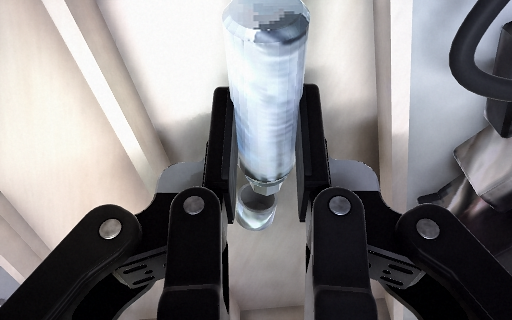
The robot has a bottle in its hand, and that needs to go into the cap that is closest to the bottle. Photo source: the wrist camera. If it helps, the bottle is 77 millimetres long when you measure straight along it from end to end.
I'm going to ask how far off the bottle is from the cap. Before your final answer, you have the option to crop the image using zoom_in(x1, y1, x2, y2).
zoom_in(150, 60, 340, 250)
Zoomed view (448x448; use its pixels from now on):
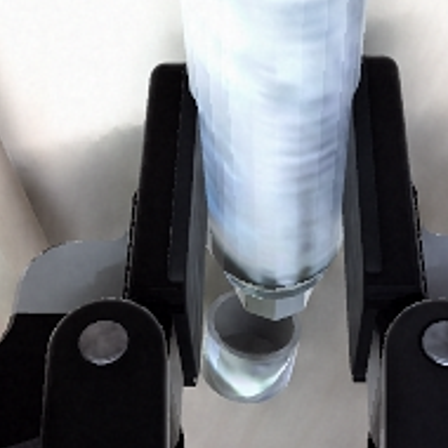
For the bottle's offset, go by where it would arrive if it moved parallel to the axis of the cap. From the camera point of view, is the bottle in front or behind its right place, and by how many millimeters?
In front, 3 mm
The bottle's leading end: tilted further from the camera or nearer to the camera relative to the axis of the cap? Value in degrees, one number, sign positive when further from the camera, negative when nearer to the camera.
+13
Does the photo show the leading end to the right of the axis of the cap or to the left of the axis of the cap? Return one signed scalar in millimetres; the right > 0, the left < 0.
+2
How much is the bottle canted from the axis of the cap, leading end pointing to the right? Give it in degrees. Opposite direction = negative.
+7
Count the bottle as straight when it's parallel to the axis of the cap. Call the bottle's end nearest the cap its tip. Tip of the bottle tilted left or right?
Right
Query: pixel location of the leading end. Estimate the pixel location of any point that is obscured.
(274, 286)
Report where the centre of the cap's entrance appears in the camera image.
(254, 323)
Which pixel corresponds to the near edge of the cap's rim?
(247, 354)
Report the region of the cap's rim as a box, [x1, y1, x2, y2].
[214, 293, 294, 355]
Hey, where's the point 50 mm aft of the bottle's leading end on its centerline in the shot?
(273, 70)
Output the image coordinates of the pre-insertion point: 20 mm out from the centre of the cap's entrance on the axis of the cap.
(269, 244)
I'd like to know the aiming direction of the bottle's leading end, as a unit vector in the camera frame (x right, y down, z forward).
[0.02, 0.59, 0.81]
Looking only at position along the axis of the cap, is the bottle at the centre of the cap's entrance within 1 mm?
no
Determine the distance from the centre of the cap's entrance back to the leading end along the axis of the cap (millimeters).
13 mm
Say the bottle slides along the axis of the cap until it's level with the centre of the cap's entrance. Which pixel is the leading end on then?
(263, 338)
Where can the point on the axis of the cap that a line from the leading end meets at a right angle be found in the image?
(264, 271)
